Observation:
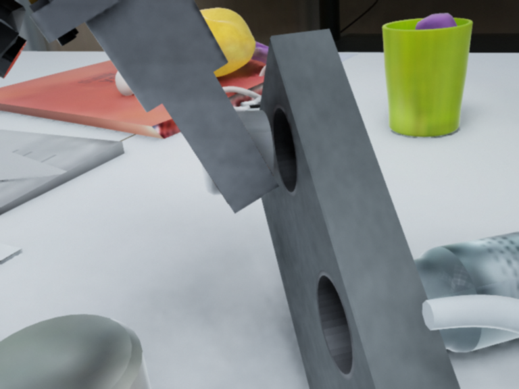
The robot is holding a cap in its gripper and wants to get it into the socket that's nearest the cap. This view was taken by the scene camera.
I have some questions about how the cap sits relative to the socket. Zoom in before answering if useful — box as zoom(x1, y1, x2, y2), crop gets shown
zoom(210, 80, 370, 240)
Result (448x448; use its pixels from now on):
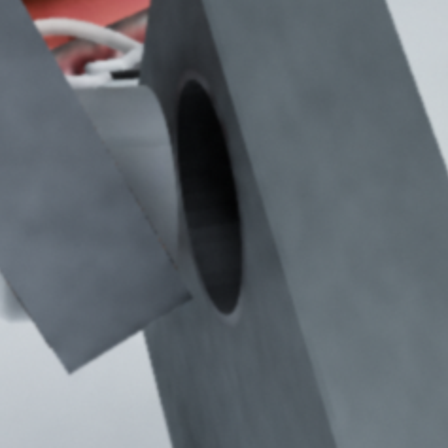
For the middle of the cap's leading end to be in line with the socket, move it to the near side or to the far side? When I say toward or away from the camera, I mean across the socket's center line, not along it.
Near side
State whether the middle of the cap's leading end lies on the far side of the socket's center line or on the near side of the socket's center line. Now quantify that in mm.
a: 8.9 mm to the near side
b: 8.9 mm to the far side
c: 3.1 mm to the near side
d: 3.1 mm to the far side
d
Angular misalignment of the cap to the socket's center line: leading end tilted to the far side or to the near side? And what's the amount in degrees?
3° to the far side
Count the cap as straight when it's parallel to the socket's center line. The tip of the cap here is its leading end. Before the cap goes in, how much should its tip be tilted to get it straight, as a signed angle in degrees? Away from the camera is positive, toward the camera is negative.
-3°
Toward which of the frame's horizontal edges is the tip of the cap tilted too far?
Toward the bottom edge
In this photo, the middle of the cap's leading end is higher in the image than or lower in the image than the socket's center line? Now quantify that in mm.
0.9 mm higher
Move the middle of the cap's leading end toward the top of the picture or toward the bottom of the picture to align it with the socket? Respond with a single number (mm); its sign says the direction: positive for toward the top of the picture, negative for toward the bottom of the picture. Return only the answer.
-0.9
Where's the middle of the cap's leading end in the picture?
[148, 199]
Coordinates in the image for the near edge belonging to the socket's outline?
[236, 193]
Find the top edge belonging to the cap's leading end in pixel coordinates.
[140, 85]
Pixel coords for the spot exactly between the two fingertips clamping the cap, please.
[88, 267]
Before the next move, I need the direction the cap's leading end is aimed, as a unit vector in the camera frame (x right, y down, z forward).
[0.97, -0.08, 0.22]
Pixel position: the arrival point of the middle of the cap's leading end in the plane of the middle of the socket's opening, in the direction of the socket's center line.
[200, 191]
